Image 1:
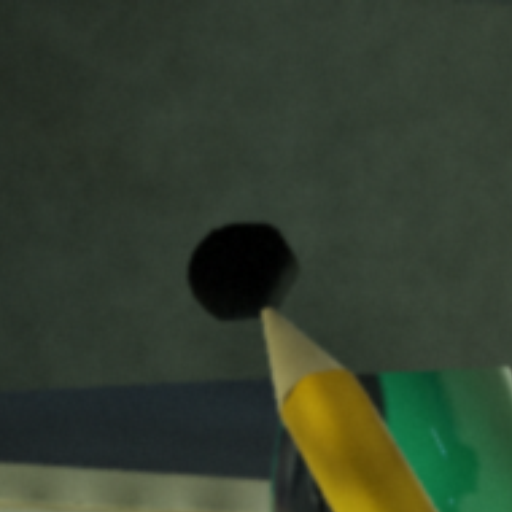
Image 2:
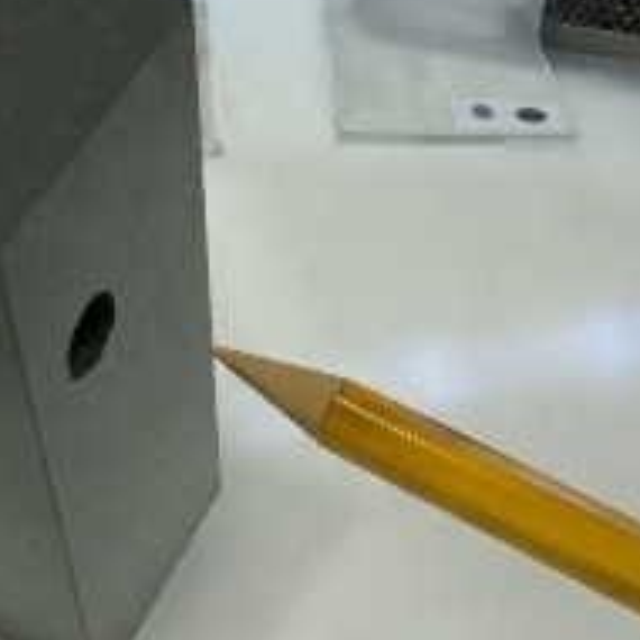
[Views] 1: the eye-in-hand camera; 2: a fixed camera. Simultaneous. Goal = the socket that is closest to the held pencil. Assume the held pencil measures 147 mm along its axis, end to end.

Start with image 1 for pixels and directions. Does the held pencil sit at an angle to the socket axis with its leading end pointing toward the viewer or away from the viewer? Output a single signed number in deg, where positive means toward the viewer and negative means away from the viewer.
6

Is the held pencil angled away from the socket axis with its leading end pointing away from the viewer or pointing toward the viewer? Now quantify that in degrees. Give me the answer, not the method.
Toward, 6 deg

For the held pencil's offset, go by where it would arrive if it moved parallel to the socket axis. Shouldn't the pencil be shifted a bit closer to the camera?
No

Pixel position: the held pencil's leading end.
(266, 310)

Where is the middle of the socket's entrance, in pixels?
(244, 272)

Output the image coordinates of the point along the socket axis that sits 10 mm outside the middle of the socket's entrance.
(274, 325)

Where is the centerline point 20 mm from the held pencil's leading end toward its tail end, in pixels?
(348, 449)

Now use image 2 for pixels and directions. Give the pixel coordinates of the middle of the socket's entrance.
(91, 336)

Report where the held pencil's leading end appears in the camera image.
(211, 348)

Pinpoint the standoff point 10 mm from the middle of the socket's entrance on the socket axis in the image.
(174, 369)

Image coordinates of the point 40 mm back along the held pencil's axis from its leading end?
(601, 548)

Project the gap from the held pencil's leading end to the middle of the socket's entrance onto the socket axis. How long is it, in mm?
13 mm

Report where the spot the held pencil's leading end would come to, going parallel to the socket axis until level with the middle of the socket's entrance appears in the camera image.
(103, 307)

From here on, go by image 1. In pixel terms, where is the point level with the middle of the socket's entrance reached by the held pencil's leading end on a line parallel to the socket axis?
(228, 242)
